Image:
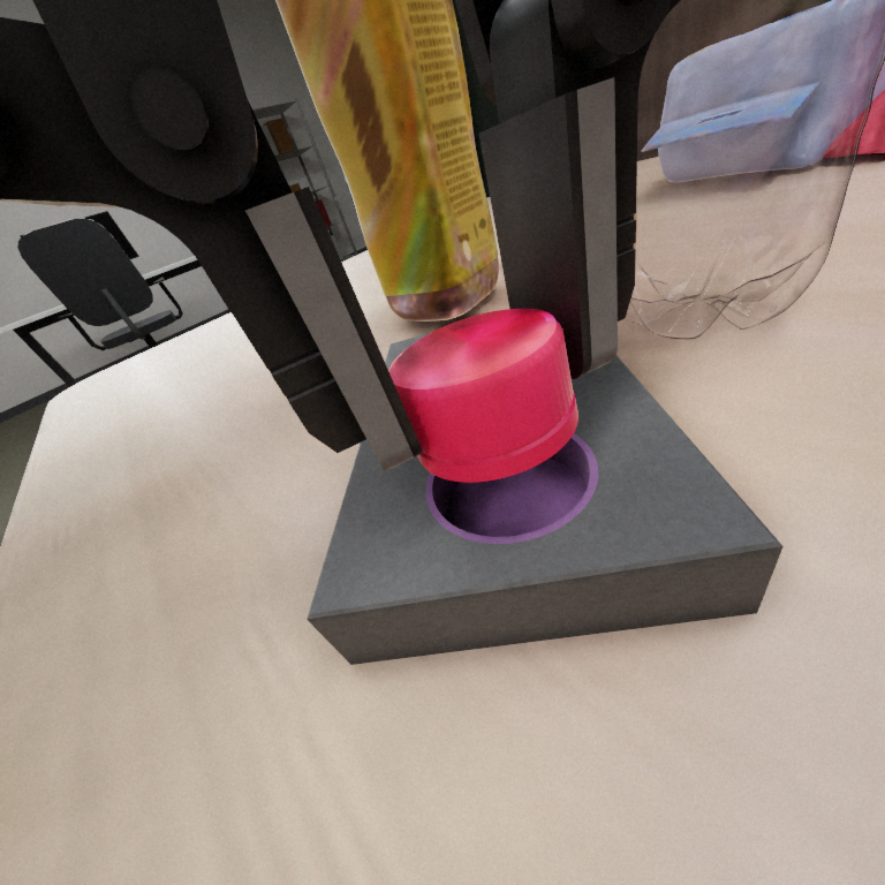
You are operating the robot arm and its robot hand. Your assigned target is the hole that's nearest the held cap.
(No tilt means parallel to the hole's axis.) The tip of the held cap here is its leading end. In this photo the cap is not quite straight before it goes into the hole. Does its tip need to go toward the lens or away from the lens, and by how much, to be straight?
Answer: Away from the lens, 3°
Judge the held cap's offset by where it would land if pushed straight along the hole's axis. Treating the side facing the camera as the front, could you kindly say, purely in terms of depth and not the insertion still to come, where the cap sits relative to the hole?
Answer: In front of it
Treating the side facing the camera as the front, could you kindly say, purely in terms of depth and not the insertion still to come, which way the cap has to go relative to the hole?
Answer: Toward the back
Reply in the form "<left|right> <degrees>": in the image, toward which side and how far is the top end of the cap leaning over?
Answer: left 2
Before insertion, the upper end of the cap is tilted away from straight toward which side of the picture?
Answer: Left
